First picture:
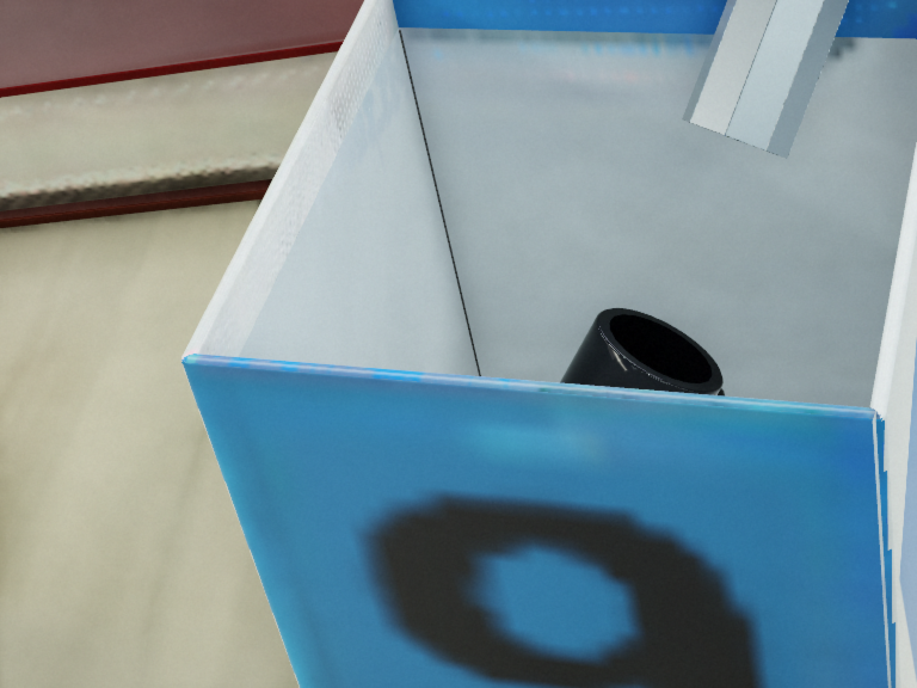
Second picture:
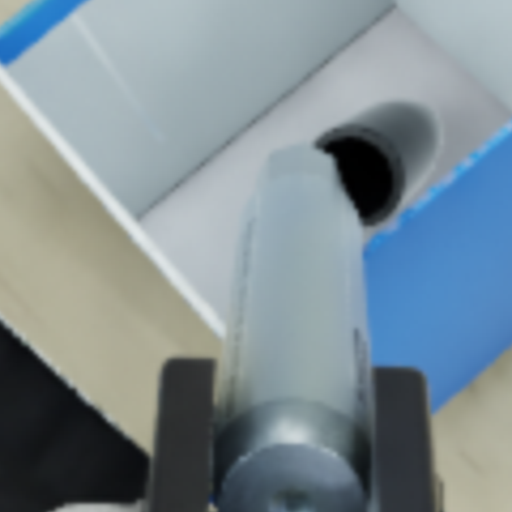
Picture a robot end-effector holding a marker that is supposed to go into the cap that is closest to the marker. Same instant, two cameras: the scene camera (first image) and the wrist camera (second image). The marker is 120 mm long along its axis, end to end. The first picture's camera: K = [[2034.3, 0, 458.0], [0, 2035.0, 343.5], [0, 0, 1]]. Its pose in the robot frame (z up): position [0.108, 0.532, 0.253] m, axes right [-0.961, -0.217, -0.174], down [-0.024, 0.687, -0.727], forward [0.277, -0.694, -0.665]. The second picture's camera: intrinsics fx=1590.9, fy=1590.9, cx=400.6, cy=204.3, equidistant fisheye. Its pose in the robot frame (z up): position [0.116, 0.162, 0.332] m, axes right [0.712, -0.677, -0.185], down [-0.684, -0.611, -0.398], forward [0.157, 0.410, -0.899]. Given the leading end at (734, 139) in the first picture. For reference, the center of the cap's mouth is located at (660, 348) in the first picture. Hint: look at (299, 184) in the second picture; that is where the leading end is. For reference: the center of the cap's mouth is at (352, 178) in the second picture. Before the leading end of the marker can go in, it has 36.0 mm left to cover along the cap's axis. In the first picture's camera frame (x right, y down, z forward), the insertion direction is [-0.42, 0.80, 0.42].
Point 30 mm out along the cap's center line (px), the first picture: (755, 186)
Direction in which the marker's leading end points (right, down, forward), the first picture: [-0.35, 0.93, 0.13]
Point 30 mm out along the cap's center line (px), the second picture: (305, 214)
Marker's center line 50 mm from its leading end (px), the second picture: (295, 288)
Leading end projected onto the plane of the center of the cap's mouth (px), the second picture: (356, 143)
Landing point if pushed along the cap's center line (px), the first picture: (620, 338)

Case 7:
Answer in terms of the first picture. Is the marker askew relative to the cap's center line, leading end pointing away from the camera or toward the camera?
Toward

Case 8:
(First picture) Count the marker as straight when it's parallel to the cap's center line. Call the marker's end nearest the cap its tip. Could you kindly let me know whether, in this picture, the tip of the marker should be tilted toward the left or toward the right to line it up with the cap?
The tip should be tilted toward the left.

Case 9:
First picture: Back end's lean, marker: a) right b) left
b

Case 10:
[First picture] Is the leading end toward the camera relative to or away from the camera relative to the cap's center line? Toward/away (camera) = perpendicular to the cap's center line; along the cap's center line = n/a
Toward

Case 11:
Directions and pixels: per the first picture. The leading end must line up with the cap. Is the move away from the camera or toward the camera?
Away

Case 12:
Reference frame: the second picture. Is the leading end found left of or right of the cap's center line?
Right
